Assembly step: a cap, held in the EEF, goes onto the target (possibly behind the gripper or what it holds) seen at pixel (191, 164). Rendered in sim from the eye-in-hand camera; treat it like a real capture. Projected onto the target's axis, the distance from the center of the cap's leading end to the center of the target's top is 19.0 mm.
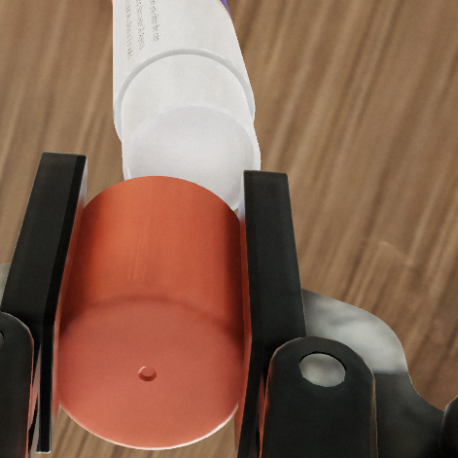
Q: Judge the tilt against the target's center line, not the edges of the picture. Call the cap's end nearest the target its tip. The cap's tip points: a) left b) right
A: b
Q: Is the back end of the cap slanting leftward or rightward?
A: It slants leftward.
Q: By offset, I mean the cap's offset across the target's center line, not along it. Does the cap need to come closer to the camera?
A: Yes.
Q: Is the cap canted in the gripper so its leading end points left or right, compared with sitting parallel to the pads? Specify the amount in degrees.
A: 1 degree right
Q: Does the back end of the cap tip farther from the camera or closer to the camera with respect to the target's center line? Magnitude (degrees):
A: 2 degrees farther
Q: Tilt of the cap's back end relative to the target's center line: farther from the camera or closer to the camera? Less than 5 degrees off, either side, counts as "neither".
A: neither
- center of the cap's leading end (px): [159, 250]
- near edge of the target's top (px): [185, 101]
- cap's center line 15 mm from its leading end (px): [152, 317]
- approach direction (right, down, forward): [-0.05, -0.32, 0.95]
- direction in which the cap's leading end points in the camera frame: [0.06, -0.37, 0.93]
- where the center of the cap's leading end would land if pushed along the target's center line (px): [154, 186]
